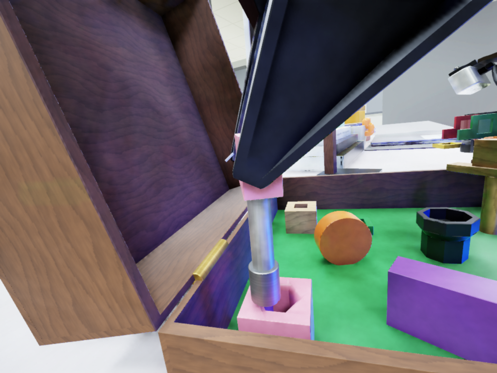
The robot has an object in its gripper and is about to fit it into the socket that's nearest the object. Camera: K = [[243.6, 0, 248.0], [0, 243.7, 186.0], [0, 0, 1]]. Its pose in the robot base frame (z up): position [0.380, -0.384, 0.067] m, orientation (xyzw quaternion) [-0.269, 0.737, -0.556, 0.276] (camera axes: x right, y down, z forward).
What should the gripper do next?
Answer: Move the object 5 mm to the right and 2 mm away from the viewer. Then push it straight in.
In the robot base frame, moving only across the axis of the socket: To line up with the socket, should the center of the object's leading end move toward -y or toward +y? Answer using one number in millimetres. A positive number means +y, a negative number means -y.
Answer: -5
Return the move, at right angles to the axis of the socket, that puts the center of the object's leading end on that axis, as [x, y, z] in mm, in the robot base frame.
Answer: [-1.6, -4.9, 0.0]
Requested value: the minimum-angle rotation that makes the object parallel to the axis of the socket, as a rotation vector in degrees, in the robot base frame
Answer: [-1, 1, 0]
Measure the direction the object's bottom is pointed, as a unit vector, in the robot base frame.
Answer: [0.02, 0.01, -1.00]
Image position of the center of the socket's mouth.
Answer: (277, 296)
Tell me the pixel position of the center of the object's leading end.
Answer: (265, 296)
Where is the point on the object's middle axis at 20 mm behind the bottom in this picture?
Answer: (262, 250)
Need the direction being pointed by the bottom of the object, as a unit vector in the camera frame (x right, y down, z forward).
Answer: [0.08, 0.97, 0.24]
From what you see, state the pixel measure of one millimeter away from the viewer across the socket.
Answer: 1.7
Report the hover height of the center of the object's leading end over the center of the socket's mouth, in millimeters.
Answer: 2
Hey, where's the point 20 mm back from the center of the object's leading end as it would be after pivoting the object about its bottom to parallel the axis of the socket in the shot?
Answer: (260, 249)
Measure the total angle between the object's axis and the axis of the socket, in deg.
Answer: 1
